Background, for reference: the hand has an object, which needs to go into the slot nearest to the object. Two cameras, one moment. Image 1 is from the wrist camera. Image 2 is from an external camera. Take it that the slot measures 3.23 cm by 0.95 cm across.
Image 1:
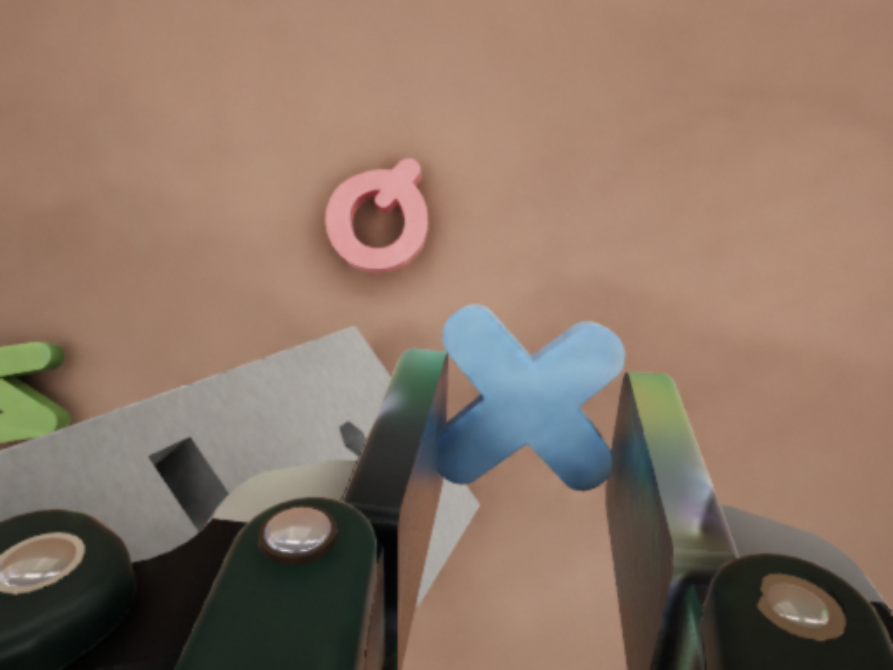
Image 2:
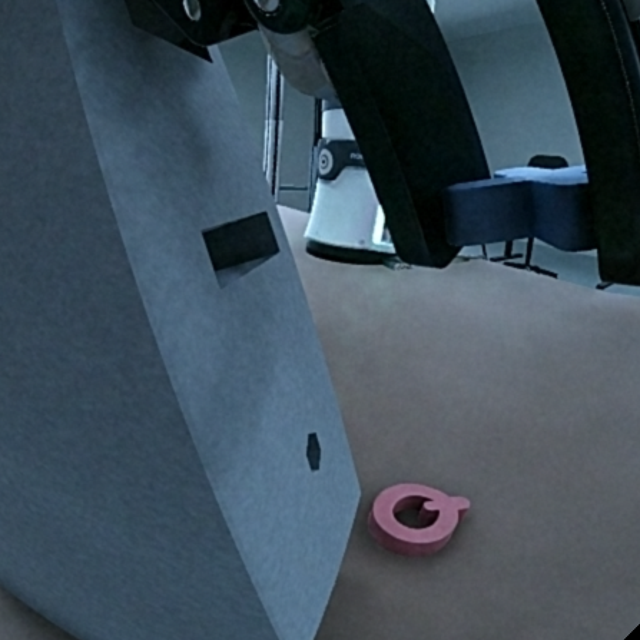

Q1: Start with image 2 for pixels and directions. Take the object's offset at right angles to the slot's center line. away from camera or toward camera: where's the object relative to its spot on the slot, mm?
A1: toward camera, 9.5 mm
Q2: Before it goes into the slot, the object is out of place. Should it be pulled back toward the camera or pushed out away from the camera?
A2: Pushed out
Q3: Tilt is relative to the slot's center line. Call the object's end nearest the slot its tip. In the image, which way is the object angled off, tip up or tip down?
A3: Tip up
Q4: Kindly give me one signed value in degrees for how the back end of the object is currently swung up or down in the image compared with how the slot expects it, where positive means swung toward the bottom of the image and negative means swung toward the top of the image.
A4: +11.3°
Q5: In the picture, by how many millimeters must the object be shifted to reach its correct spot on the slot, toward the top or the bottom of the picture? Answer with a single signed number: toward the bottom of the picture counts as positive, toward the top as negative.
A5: -5.9 mm
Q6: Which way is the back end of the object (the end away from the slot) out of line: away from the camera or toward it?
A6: Away from the camera
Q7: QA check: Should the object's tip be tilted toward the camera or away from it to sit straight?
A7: The tip should be tilted 7.3° away from the camera.
